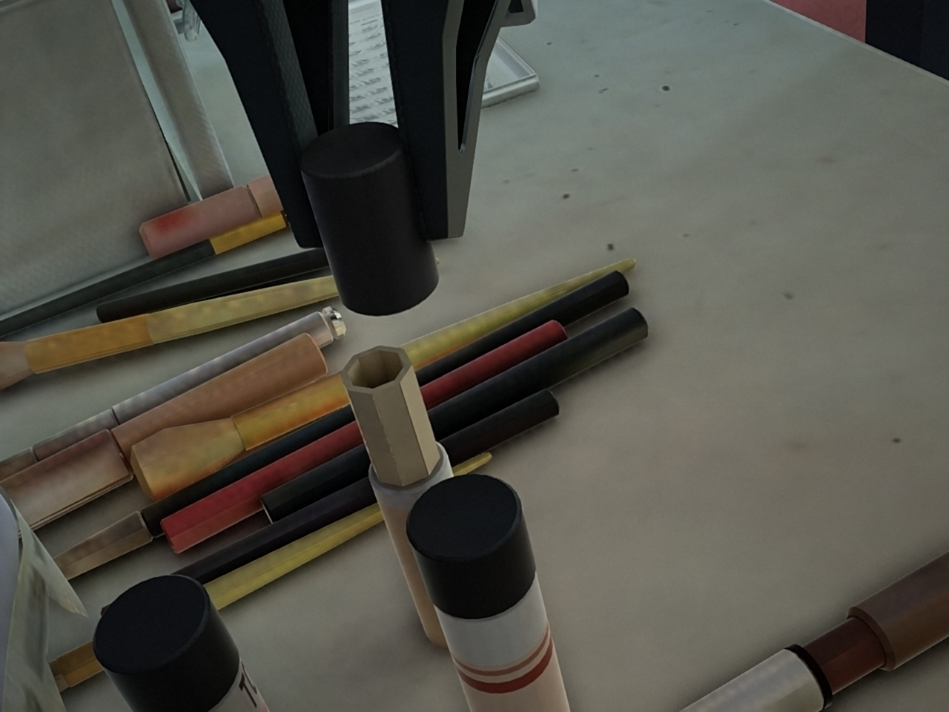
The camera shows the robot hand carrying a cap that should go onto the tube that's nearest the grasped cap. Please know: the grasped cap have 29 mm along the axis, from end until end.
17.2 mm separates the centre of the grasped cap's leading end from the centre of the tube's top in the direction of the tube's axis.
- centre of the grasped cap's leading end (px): (390, 287)
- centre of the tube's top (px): (376, 368)
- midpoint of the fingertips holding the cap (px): (382, 242)
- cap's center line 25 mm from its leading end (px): (357, 167)
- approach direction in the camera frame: [0.19, 0.76, 0.62]
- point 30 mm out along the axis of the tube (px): (333, 239)
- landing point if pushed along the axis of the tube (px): (411, 359)
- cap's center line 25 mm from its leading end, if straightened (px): (354, 168)
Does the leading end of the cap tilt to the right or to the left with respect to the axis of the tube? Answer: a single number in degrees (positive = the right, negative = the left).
-1.3
